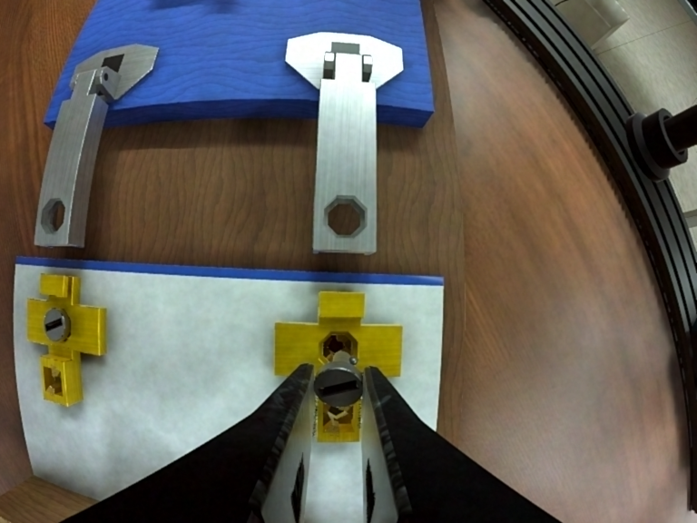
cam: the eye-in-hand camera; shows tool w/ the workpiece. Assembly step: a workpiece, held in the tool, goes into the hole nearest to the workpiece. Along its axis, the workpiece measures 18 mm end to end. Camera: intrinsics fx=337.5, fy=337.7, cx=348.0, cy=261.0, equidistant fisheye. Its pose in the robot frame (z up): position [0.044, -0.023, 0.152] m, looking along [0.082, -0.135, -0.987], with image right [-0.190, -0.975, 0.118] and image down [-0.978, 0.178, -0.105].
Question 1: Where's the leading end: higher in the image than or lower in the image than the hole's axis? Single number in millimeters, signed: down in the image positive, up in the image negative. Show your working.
Leading end at (342, 356), hole at (339, 351)
Gap along the axis ≈ 12.2 mm
Pushed straight in, it lands at (339, 351)
Its miss has a component of 0.3 px up in the image
Scale that way ≈ 2.64 px/mm
Offset = 0.3 / 2.64 = 0.1 mm
Answer: -0.1
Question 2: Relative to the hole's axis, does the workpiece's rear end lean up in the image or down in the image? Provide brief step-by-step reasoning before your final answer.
Leading end at (342, 356)
10 mm back along its center line: (340, 373)
If it were straight, that would be at (345, 362)
The difference has a component of 11.1 px down in the image
At about 3.14 px/mm, that's 11.1 / 3.14 = 3.5 mm
Its rear end leans asin(3.5 / 10) = 20° that way, so its leading end points up in the image
Answer: down
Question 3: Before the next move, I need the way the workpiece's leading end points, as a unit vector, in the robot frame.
[0.31, -0.23, -0.92]
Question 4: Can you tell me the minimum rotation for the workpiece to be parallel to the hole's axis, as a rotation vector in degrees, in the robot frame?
[13, 19, 0]
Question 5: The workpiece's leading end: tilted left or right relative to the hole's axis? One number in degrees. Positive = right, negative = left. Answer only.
9
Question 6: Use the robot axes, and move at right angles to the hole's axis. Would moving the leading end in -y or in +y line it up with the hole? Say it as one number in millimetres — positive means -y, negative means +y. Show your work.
Move right ≈ -0.1 mm, along [-0.19, -0.98, 0.00]
Move down in the image ≈ 0.1 mm, along [-0.98, 0.19, 0.00]
y: -0.1 × -0.98 + 0.1 × 0.19 = 0.1 mm
Answer: -0.1
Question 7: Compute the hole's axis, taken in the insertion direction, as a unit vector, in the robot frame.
[0.00, 0.00, -1.00]
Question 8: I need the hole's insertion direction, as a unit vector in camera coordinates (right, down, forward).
[-0.12, 0.11, 0.99]
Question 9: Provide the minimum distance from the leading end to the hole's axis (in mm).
0.1 mm
